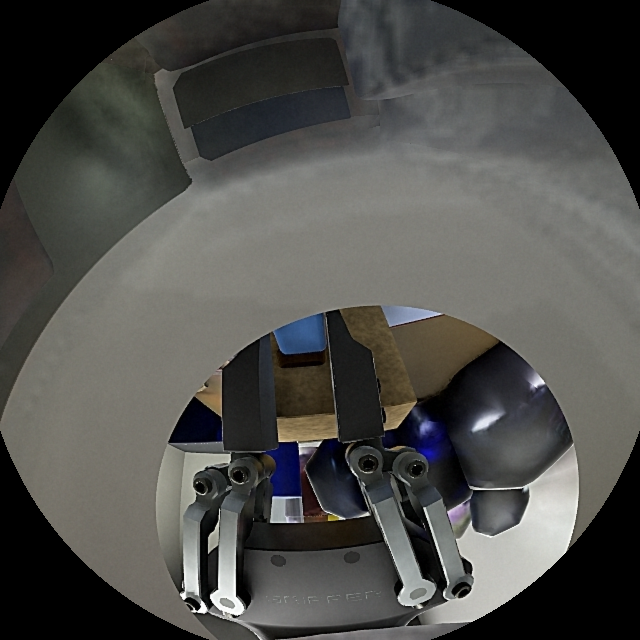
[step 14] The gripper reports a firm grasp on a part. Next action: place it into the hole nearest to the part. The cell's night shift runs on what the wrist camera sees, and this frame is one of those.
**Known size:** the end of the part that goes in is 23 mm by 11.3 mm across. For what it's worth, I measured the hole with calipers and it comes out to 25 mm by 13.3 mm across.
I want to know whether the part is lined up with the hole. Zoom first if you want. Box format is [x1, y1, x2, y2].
[270, 290, 370, 390]
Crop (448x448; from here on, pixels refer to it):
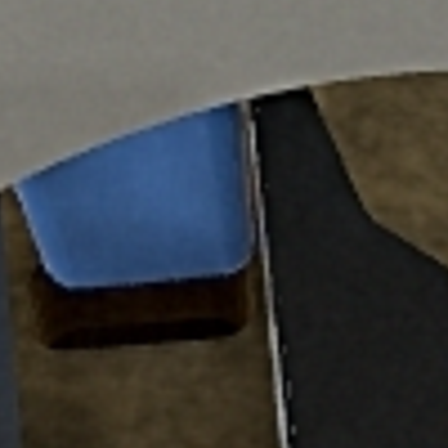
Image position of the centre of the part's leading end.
[153, 253]
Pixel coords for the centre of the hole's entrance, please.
[138, 295]
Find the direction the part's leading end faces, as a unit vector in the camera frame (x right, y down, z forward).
[0.08, 0.66, 0.75]
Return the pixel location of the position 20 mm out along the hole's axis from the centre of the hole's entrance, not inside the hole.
[123, 169]
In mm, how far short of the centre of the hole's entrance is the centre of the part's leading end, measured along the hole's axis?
1.6 mm
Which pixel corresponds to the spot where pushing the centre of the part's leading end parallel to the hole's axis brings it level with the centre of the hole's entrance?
[154, 262]
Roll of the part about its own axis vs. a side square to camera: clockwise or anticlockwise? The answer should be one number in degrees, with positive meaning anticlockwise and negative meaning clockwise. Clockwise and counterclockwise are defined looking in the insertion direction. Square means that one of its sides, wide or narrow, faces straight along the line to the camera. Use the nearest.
-8
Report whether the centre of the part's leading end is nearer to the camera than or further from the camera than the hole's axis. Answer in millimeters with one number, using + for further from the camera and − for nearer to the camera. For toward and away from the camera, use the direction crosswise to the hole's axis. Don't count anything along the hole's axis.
4.4
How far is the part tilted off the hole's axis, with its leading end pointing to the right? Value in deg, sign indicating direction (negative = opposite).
4
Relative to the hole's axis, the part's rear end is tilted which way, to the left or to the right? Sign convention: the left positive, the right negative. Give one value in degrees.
4
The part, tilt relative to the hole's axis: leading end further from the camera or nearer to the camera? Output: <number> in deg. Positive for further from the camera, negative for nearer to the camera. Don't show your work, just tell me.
3
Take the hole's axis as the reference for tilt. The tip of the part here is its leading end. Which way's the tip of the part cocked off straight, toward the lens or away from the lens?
Away
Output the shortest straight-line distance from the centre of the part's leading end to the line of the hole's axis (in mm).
4.9 mm
